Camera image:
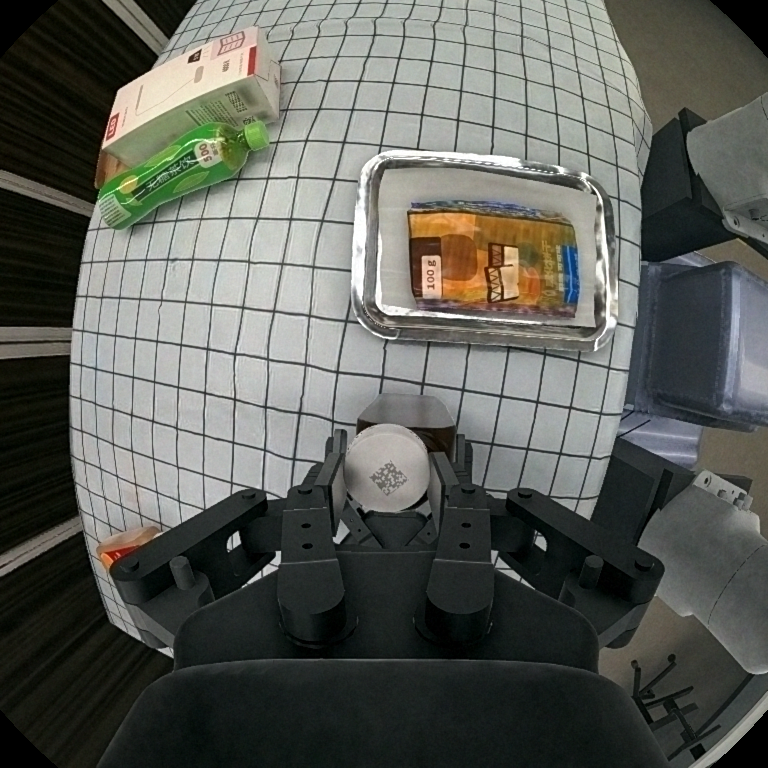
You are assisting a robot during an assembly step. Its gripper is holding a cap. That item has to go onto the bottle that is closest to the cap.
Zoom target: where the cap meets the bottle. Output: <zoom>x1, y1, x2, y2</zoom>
<zoom>290, 380, 480, 570</zoom>
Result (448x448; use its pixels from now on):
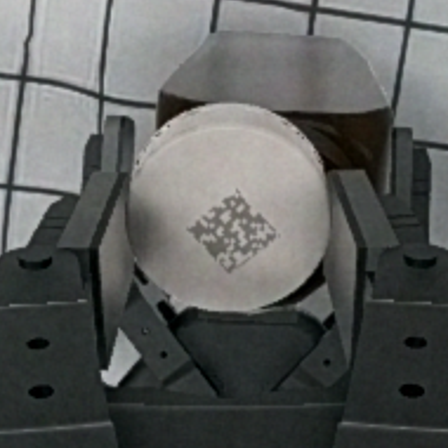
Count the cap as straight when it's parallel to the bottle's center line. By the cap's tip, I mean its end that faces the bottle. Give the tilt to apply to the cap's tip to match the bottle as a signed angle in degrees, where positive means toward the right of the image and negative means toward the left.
+3°
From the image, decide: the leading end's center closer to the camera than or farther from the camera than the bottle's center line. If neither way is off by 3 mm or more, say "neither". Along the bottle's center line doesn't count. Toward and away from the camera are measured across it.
closer
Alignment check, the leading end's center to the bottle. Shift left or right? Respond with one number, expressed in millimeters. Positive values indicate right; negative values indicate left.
9
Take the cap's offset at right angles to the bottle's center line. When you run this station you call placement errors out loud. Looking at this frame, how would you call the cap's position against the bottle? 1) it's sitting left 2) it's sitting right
1
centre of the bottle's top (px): [266, 241]
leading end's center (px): [229, 198]
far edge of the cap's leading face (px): [219, 286]
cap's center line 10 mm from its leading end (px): [228, 217]
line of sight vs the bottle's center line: 22 degrees
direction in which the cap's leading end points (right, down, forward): [0.02, -0.12, 0.99]
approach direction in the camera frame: [0.07, -0.10, 0.99]
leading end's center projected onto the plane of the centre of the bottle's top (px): [233, 178]
